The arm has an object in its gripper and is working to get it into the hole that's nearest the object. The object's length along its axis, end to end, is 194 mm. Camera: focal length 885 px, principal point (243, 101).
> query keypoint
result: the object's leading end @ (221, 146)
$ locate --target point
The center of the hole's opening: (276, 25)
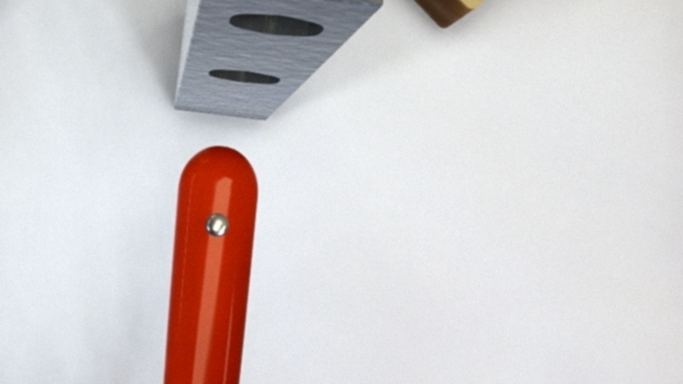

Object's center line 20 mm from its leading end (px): (213, 237)
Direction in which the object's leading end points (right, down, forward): [0.08, -0.98, 0.17]
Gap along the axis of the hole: 26.2 mm
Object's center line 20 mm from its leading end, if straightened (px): (211, 237)

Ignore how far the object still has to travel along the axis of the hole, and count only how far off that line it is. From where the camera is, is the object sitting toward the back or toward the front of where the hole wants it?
back

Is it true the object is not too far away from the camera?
No

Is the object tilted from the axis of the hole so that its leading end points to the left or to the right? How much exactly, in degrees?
Left, 1 degree

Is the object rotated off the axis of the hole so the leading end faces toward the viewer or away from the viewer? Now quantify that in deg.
0 degrees

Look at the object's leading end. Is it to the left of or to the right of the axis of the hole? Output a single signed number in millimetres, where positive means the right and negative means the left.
-9.1

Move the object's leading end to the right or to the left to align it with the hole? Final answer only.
Right
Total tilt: 1 degree
